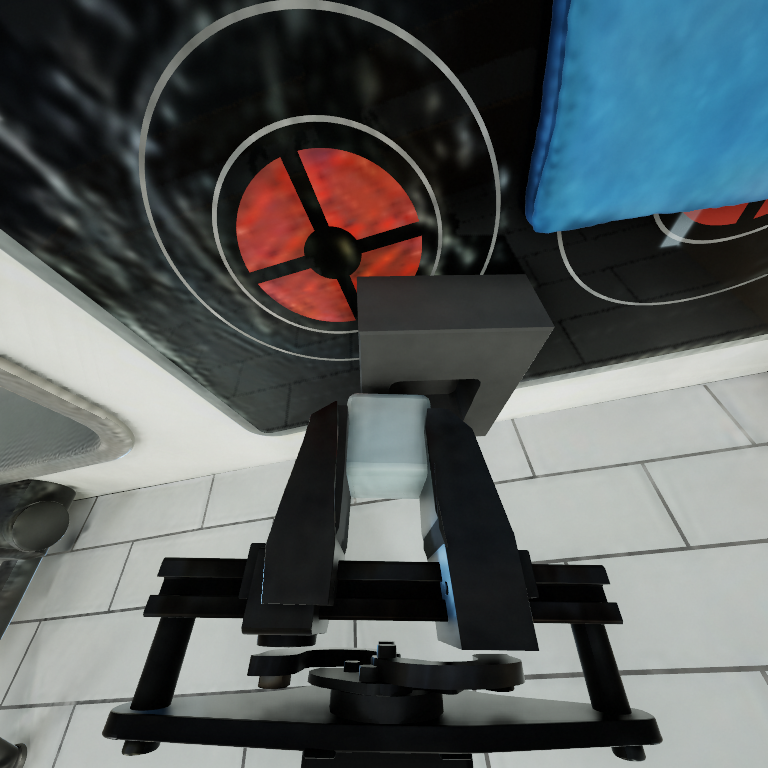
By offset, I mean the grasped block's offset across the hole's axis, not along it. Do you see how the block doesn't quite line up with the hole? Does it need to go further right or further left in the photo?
It needs to go further right.
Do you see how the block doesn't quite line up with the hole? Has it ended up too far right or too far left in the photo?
It's ended up too far left.
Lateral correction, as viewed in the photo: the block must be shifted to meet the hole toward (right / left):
Right
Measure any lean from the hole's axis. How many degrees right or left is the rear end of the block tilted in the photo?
5° left.
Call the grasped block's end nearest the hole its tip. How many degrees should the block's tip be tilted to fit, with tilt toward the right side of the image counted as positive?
-5°
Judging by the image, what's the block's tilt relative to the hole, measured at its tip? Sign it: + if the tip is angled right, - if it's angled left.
5°
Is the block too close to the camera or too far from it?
Too close
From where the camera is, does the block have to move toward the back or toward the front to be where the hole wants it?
back
